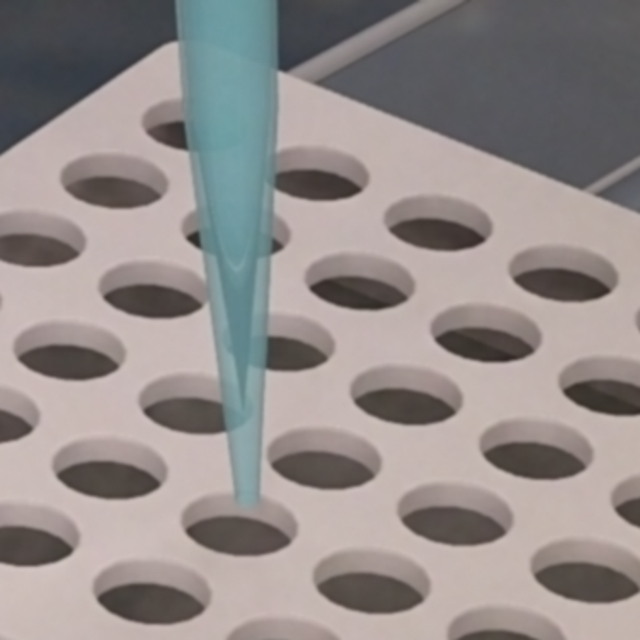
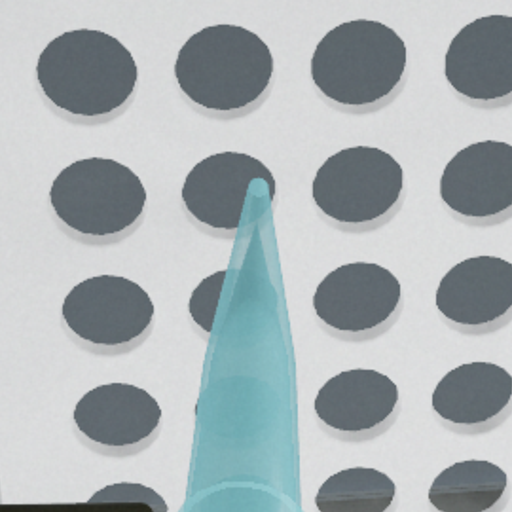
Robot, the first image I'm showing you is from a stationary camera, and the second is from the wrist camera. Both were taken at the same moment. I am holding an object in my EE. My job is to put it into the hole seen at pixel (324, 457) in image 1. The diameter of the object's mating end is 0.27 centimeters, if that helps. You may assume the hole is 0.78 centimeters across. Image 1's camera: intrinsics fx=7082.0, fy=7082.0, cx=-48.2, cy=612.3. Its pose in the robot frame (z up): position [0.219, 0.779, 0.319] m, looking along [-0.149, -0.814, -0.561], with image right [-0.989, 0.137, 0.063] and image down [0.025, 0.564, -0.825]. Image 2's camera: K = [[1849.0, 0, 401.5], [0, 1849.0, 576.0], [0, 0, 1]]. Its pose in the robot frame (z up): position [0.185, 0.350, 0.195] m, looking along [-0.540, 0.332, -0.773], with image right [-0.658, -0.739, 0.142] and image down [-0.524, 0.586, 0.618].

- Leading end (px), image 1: [247, 500]
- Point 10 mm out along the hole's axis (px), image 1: [338, 332]
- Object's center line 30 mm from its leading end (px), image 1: [229, 122]
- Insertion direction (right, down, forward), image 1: [-0.06, 0.83, 0.56]
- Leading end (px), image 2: [258, 187]
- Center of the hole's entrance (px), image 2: [359, 191]
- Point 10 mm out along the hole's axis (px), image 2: [375, 250]
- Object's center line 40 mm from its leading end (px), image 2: [246, 428]
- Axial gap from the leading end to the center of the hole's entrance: 0.3 mm
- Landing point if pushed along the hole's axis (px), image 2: [258, 185]
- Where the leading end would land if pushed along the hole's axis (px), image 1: [247, 503]
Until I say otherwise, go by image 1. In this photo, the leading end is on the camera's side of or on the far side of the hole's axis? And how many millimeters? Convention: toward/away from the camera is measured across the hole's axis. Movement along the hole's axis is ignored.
Camera's side, 6.8 mm
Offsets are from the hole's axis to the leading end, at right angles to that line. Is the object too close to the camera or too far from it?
Too close
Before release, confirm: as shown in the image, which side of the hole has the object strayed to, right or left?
Left
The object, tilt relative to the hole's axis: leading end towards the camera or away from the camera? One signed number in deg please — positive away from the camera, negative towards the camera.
+3
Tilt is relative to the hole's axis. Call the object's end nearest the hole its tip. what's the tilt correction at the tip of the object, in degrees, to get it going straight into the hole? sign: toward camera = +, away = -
+3°
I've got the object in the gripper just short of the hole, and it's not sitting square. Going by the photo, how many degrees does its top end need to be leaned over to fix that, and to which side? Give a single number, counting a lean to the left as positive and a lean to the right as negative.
-7°
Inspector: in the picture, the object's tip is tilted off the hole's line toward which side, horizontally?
Right
